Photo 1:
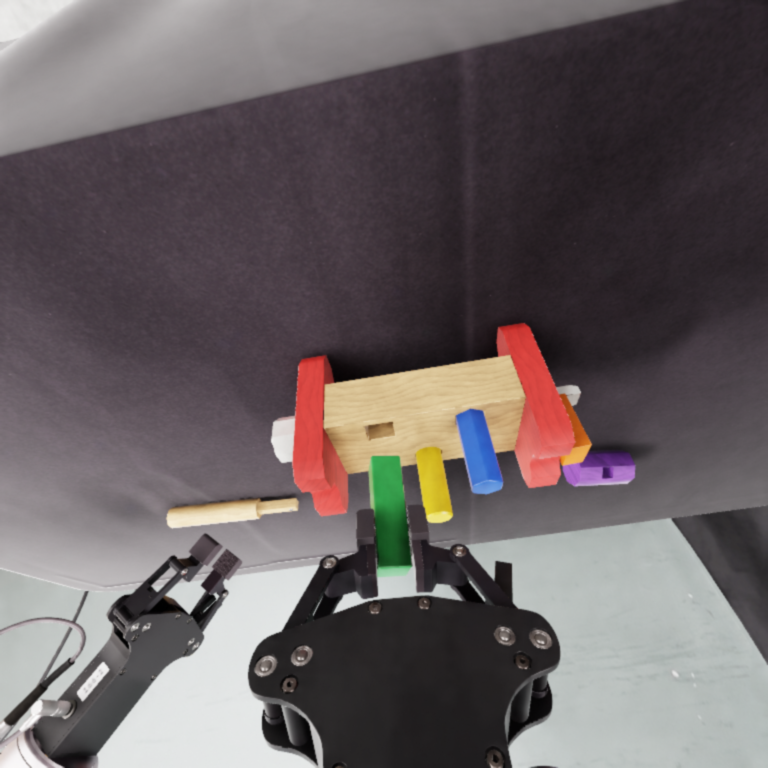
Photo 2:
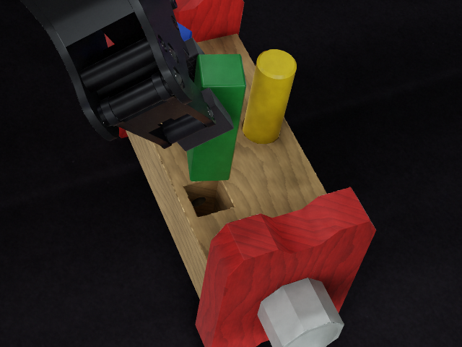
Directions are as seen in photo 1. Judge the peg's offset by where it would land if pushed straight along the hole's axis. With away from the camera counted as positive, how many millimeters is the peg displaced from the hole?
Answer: -2.4 mm
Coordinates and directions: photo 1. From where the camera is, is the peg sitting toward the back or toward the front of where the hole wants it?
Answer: front
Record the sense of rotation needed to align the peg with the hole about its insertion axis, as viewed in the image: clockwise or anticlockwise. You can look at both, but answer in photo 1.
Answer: anticlockwise
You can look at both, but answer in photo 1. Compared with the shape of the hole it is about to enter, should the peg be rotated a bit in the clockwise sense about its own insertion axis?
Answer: No
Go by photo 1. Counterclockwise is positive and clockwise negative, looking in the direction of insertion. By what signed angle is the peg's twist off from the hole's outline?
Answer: -16°
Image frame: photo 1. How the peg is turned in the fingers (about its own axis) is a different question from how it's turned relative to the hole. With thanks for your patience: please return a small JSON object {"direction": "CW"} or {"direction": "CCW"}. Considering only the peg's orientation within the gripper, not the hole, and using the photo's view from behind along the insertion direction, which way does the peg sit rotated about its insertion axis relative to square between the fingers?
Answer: {"direction": "CW"}
